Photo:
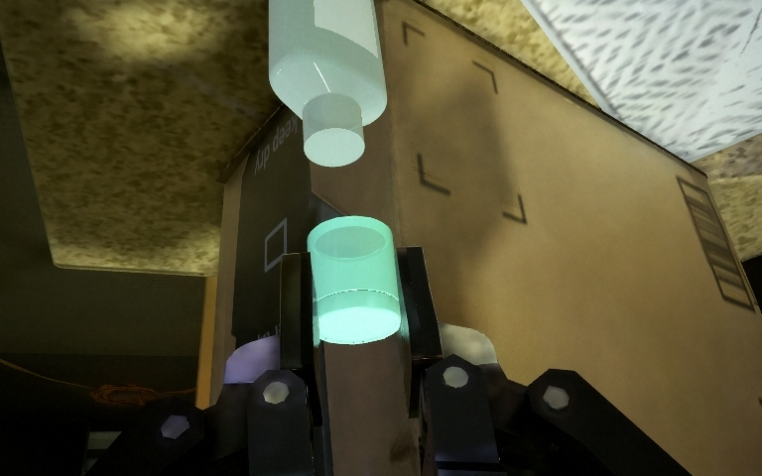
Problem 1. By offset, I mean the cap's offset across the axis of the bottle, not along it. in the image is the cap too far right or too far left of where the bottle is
too far right
